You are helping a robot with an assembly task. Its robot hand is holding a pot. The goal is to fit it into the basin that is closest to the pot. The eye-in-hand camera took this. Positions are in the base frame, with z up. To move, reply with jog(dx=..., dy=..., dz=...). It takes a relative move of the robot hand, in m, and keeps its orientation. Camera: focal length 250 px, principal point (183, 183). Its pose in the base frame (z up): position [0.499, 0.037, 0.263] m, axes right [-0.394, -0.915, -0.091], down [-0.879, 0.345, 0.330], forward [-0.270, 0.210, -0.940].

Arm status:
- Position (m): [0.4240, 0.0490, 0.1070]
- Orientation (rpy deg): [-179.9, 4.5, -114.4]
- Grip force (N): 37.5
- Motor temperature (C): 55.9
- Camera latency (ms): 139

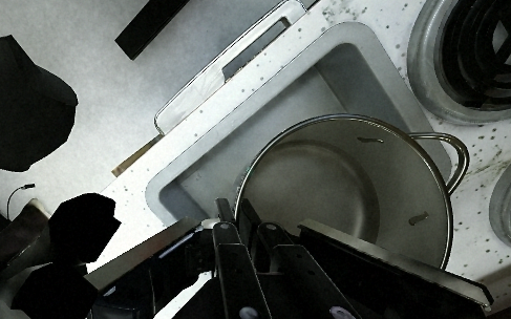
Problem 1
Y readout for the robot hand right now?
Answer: 0.0490
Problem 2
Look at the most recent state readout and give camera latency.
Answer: 139 ms
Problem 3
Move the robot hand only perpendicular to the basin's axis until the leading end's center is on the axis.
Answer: jog(dx=0.0019, dy=-0.0088, dz=0.0000)
